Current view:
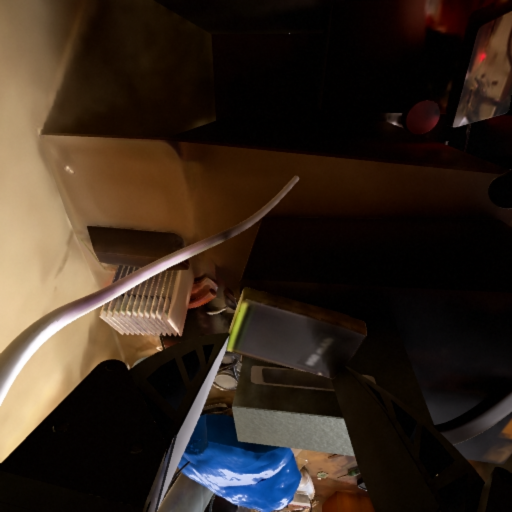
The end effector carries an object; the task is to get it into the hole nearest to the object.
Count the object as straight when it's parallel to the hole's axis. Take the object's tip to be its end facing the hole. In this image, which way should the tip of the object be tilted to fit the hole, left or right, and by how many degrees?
Right, 15.3 degrees
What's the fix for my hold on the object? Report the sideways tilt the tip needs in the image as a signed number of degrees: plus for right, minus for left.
15.3°
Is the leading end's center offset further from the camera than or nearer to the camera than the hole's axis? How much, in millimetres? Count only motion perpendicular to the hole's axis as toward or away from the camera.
nearer, 18.5 mm
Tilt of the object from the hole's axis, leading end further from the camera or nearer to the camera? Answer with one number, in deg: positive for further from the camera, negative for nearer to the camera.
3.0
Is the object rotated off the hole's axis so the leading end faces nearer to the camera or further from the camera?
further
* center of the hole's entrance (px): (311, 379)
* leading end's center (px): (281, 361)
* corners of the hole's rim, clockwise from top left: (262, 367), (362, 376), (366, 392), (260, 382)
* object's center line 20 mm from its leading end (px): (291, 335)
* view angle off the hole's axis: 36.8°
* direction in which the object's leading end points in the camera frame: [-0.19, 0.81, 0.56]
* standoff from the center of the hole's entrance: 36.7 mm
